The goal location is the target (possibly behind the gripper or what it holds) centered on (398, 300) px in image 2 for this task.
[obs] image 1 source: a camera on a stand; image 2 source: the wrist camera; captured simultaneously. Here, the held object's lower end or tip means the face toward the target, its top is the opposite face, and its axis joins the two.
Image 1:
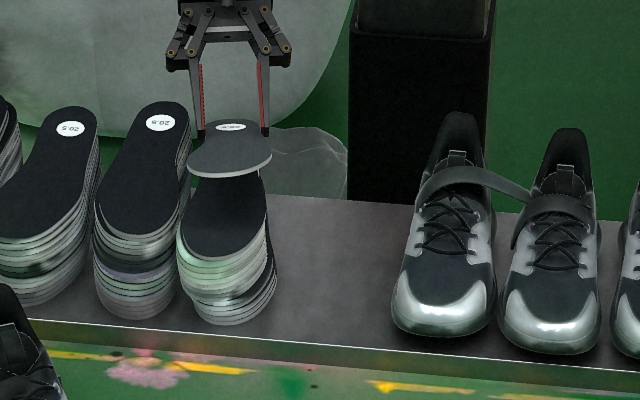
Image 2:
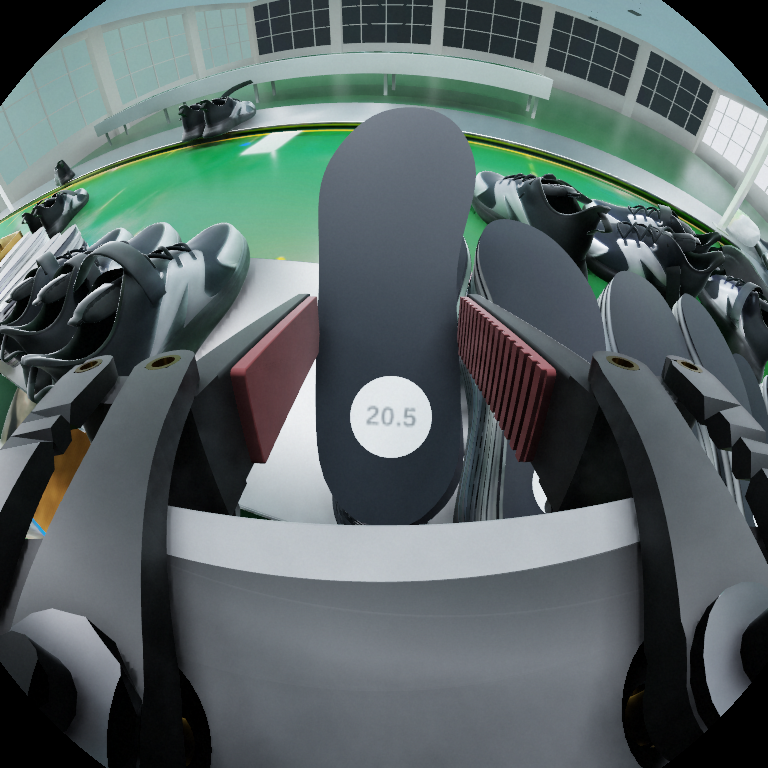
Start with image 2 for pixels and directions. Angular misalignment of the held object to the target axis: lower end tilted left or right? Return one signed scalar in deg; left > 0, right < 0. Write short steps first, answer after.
Lower end at (387, 246)
10 mm back along its center line: (388, 232)
If it were straight, that would be at (388, 227)
The difference has a component of 0.4 px right
At about 2.43 px/mm, that's 0.4 / 2.43 = 0.2 mm
Its top leans asin(0.2 / 10) = 1° that way, so its lower end points left
Final answer: +1
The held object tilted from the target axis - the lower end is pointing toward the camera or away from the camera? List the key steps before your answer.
If it were straight, the held object would be seen about 54° from end-on
It's seen about 35° from end-on
Its top leans 54 - 35 = 19° toward the camera, so its lower end points away from the camera
Final answer: away
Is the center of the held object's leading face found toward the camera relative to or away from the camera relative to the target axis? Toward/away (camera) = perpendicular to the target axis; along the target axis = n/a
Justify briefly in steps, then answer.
Image 2: lower end at (387, 246), target at (398, 300)
Image 1: lower end at (235, 148), target at (229, 187)
Let g be the gap along the axis, d the offset away from image 2's camera, and s the offset to the right in image 2
s ≈ -5.8 mm
In image 2 it looks 23.9 mm out along the axis: 0.7 g + 0.71 d + 0.02 s = 23.9
In image 1 it looks 36.1 mm out along the axis: 0.83 g - 0.55 d + 0.01 s = 36.1
Solving: g = 39.9 mm, d = -5.5 mm
Final answer: toward
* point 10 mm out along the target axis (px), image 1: (229, 178)
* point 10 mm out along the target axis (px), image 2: (398, 286)
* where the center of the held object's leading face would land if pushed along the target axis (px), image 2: (386, 307)
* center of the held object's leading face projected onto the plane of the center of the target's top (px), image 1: (236, 184)
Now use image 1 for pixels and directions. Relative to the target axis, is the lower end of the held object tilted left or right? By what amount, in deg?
right, 1°
